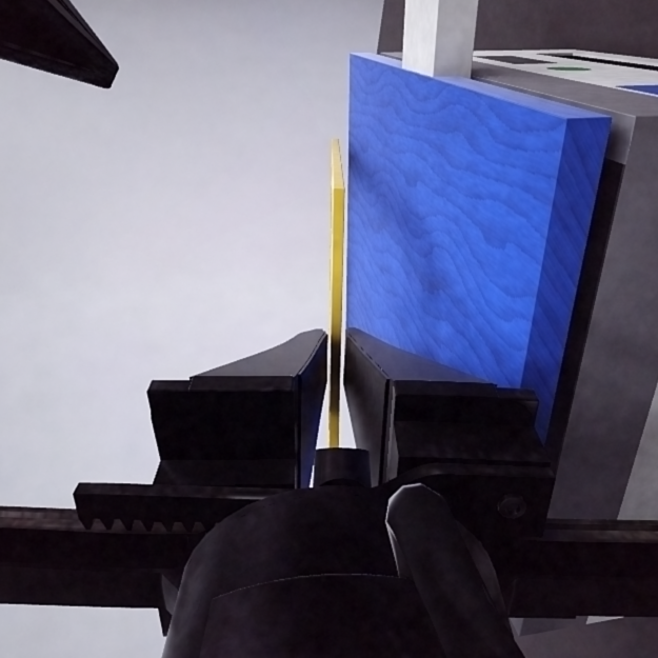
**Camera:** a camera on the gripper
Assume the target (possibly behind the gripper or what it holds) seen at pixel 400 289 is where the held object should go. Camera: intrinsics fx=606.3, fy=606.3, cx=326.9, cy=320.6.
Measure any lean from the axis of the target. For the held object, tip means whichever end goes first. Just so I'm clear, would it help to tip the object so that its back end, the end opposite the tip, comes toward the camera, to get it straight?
Yes
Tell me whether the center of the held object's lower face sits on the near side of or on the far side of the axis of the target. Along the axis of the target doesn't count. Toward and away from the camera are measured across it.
Far side
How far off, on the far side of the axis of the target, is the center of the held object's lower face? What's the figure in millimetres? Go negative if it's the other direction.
29.0
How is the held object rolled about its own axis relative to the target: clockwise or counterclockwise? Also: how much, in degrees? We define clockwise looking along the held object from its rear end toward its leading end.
5.3° counterclockwise
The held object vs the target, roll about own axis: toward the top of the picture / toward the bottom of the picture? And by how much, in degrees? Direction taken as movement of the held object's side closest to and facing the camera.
5.3° up
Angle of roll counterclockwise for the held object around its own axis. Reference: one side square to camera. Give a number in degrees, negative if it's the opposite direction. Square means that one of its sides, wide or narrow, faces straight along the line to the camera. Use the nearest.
-19.0
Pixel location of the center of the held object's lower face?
(338, 288)
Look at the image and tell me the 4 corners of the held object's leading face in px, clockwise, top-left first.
(338, 138), (344, 188), (337, 503), (334, 337)
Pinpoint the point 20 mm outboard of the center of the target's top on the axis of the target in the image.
(347, 294)
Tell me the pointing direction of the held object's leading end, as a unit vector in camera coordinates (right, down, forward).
[1.00, 0.01, 0.00]
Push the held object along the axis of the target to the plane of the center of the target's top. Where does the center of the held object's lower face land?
(379, 284)
